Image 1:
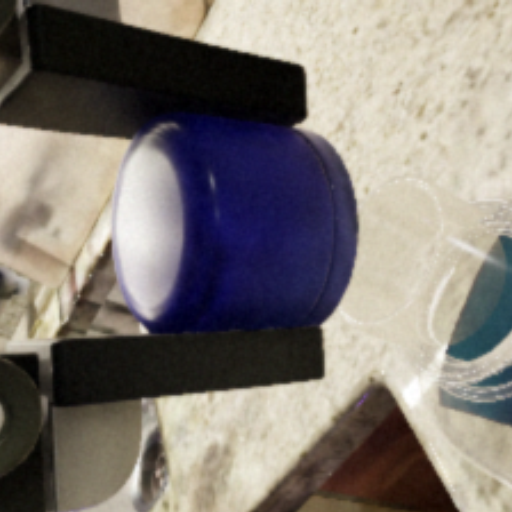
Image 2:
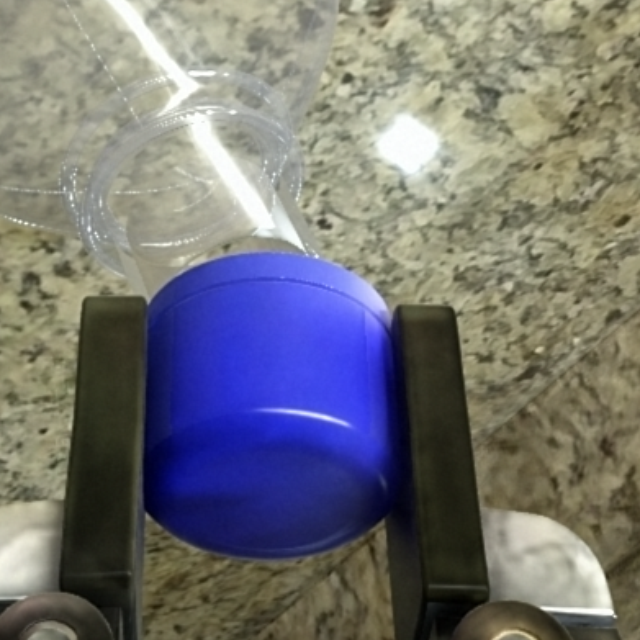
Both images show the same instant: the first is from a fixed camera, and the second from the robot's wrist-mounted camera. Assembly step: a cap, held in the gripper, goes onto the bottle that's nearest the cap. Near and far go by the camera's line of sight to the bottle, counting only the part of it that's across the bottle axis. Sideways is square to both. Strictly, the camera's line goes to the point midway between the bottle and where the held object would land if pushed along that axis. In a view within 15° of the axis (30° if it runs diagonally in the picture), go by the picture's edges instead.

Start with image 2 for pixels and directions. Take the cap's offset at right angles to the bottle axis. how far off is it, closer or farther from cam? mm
closer, 6.9 mm
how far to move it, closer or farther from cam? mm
farther, 6.9 mm
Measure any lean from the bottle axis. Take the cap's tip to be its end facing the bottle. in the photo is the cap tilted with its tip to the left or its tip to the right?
right
